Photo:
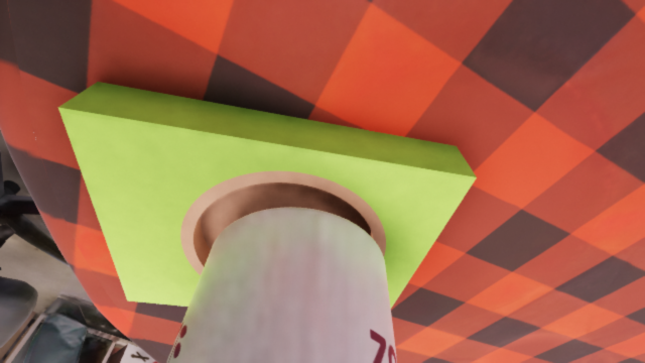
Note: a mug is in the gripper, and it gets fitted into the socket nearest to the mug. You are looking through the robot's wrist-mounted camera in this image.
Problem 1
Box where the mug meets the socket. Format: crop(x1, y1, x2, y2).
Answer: crop(160, 43, 480, 363)
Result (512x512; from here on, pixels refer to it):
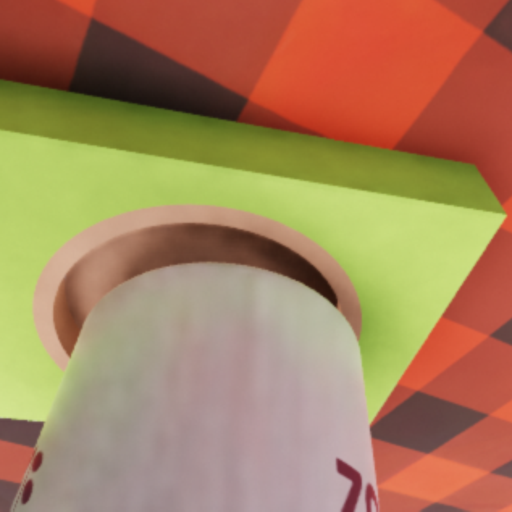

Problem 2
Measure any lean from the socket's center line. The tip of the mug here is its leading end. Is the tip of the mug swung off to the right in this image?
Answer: Yes.

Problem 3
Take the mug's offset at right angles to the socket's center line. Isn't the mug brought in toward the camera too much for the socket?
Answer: No

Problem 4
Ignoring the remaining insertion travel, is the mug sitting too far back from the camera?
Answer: Yes.

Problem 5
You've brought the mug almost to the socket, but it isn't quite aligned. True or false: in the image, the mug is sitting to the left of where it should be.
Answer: False

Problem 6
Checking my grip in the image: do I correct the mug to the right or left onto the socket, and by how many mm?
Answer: Left, 6.9 mm

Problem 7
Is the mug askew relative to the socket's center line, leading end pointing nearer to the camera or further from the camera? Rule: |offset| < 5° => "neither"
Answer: neither

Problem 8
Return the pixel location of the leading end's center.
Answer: (221, 356)

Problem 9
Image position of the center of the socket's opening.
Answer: (199, 336)

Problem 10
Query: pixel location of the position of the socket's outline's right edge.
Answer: (342, 345)

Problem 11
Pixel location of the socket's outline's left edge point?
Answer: (50, 326)

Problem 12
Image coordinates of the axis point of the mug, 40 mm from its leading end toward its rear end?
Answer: (205, 498)

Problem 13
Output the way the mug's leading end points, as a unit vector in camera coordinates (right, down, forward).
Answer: [0.04, -0.64, 0.77]

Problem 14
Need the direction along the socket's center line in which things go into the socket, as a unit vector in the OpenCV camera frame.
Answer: [-0.01, -0.62, 0.78]

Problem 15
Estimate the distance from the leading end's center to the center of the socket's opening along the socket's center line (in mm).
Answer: 2.1 mm

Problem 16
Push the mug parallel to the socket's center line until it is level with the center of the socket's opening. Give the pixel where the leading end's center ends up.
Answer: (222, 350)
